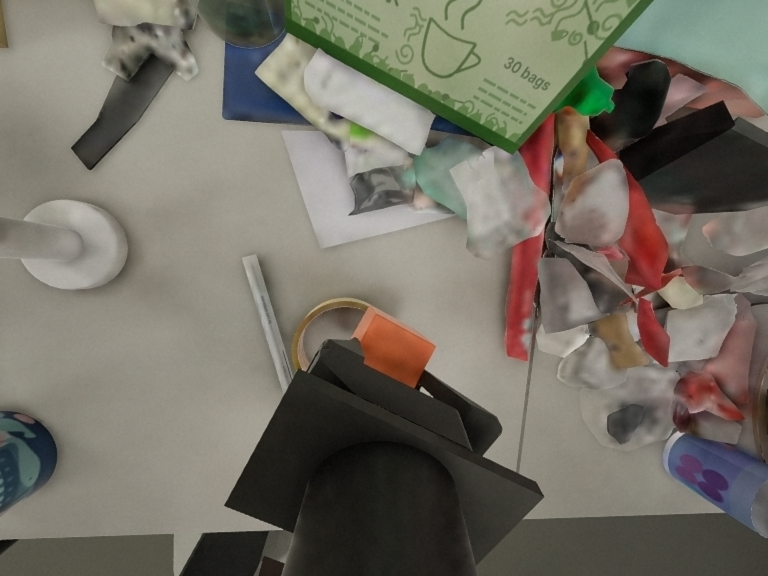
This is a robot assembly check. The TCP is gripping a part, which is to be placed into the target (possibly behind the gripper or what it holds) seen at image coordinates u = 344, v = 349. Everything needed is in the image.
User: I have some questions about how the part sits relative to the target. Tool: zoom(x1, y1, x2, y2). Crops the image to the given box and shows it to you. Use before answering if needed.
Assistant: zoom(230, 220, 510, 500)
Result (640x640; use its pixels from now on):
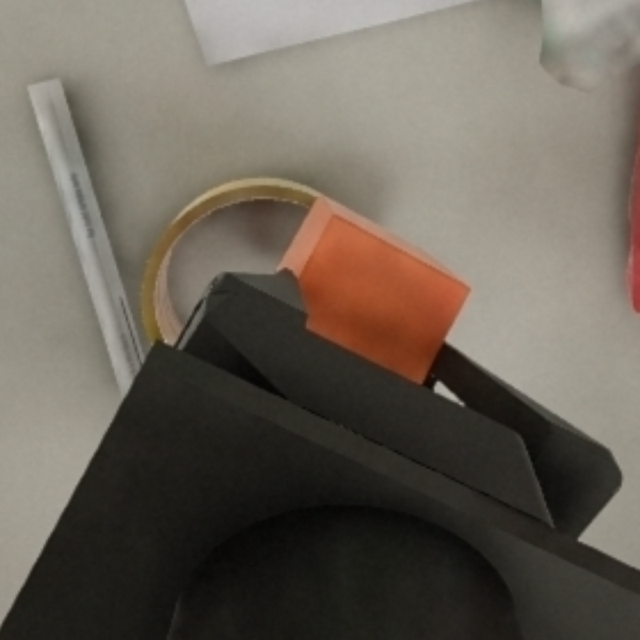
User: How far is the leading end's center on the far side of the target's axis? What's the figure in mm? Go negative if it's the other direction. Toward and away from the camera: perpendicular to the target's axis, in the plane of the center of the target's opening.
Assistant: -1.1
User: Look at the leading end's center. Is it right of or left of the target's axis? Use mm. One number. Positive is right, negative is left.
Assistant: 29.7
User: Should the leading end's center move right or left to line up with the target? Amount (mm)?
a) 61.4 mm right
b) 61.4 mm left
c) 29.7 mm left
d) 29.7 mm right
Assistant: c
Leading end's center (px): (342, 282)
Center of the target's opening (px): (262, 296)
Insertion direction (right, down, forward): [-0.12, -0.06, 0.99]
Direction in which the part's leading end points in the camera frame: [-0.13, -0.06, 0.99]
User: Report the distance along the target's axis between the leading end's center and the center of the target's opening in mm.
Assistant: Can't tell exactly from this far: probably 0 to 24 mm. A closer look would settle it.
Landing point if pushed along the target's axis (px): (341, 279)
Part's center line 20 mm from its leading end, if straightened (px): (348, 298)
